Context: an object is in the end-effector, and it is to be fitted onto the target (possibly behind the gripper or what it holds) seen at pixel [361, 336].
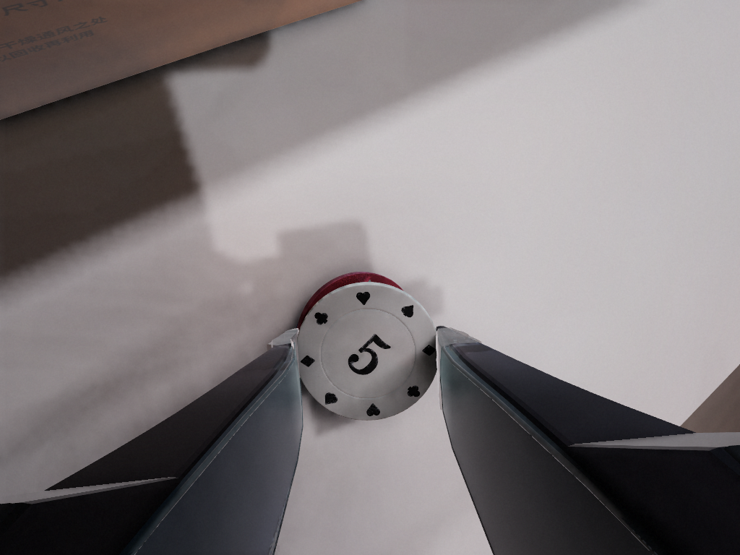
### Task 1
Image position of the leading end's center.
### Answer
(367, 350)

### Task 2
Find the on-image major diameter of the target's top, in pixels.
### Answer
130 px

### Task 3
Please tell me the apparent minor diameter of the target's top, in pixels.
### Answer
113 px

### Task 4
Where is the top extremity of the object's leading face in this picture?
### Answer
(367, 281)

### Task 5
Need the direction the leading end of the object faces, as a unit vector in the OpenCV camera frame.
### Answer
[-0.02, -0.18, 0.98]

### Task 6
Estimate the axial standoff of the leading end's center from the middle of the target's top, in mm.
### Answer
9.8 mm

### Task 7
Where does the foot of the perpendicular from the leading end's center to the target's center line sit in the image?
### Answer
(375, 346)

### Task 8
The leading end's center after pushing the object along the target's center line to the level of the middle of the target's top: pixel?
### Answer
(354, 340)

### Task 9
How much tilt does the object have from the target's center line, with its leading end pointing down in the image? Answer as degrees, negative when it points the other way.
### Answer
-1

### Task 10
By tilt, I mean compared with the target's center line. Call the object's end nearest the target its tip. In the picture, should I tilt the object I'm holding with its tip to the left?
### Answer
Yes
